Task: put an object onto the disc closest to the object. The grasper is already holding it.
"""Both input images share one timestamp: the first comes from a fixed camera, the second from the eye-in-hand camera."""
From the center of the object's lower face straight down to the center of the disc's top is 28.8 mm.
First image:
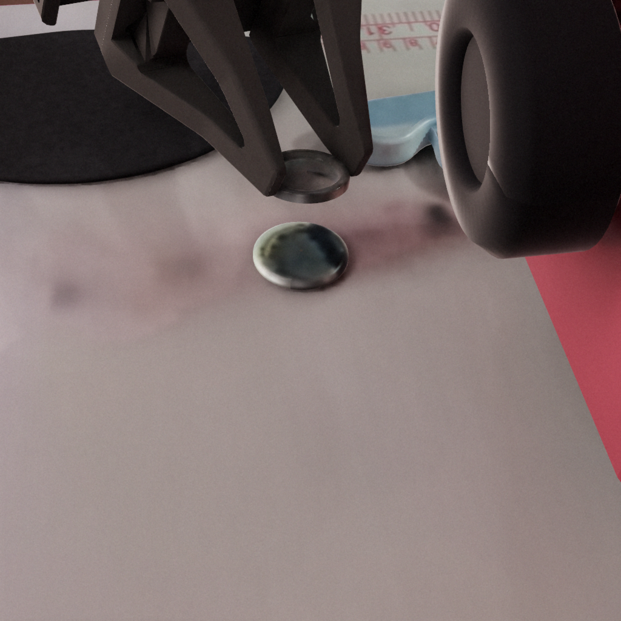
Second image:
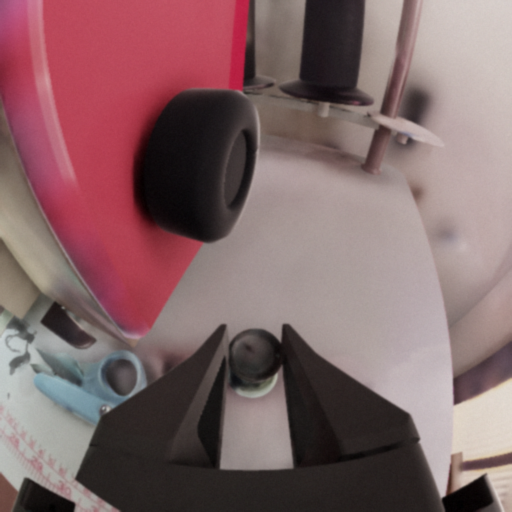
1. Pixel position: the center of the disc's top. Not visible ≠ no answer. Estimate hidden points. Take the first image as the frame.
(300, 250)

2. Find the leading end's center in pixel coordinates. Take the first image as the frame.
(304, 179)

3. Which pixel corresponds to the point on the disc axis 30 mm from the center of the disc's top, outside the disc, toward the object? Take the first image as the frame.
(304, 175)

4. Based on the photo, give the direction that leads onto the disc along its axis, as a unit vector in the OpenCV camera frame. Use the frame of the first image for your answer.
[-0.04, 0.71, 0.70]

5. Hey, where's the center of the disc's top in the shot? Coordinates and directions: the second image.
(252, 372)

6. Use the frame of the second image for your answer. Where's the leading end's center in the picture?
(255, 355)

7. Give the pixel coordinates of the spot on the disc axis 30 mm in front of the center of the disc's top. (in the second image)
(255, 355)

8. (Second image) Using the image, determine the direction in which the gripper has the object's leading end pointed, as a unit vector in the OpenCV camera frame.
[0.01, 0.58, 0.82]

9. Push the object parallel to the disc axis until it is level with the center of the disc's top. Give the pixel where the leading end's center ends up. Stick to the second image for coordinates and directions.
(252, 371)

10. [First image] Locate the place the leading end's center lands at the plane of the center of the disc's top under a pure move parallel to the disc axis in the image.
(301, 251)

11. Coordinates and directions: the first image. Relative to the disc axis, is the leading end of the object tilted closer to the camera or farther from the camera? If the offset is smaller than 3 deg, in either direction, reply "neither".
Closer

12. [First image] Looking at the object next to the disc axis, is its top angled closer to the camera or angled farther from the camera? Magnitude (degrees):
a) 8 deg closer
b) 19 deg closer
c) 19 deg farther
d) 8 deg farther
d

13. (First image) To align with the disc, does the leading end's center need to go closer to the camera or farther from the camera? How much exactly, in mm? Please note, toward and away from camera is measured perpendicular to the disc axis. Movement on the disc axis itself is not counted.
0 mm

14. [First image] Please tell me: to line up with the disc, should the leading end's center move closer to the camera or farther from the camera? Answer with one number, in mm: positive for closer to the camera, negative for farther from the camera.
0

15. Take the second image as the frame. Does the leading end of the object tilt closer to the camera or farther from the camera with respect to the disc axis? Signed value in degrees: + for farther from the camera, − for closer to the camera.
8

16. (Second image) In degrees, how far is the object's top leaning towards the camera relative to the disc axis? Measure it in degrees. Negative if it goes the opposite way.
8
